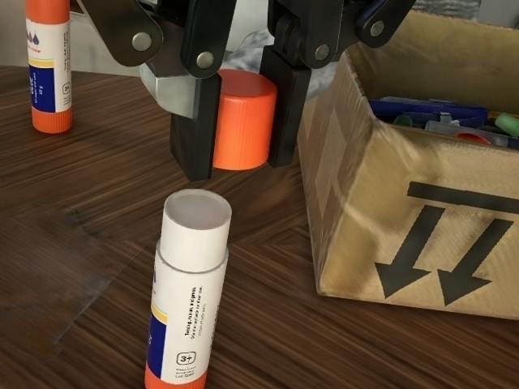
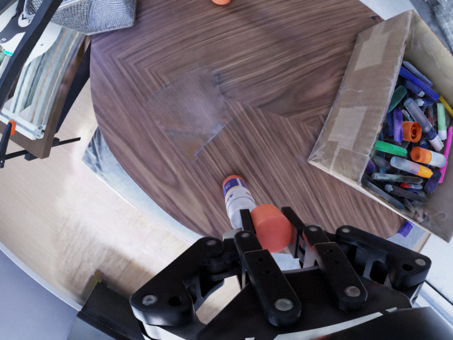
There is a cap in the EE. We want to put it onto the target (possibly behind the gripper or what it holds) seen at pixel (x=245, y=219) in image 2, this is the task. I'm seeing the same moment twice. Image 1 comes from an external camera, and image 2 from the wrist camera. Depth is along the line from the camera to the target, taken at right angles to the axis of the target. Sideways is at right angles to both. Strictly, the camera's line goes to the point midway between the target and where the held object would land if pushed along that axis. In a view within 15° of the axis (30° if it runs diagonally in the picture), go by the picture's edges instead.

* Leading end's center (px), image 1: x=229, y=151
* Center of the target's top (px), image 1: x=198, y=208
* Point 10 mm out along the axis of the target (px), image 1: x=201, y=185
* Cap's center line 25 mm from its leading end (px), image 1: x=237, y=83
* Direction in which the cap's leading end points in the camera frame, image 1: [-0.12, 0.85, 0.52]
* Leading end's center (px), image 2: x=265, y=221
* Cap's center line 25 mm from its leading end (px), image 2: x=273, y=235
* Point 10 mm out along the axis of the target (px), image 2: x=247, y=224
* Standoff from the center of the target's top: 18.5 mm
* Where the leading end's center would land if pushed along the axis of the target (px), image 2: x=260, y=211
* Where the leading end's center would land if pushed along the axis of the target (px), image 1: x=222, y=194

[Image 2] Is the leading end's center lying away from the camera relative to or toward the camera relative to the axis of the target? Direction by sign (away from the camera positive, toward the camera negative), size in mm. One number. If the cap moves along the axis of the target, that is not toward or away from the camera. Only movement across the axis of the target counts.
-1.1

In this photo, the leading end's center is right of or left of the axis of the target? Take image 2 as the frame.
Right

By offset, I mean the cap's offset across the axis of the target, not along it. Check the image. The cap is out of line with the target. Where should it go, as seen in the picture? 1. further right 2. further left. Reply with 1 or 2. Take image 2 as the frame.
2

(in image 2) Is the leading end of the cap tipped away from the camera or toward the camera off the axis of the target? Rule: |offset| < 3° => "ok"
Away

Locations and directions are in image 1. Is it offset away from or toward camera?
Away

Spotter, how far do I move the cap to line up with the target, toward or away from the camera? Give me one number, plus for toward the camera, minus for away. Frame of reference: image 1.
+10.8 mm
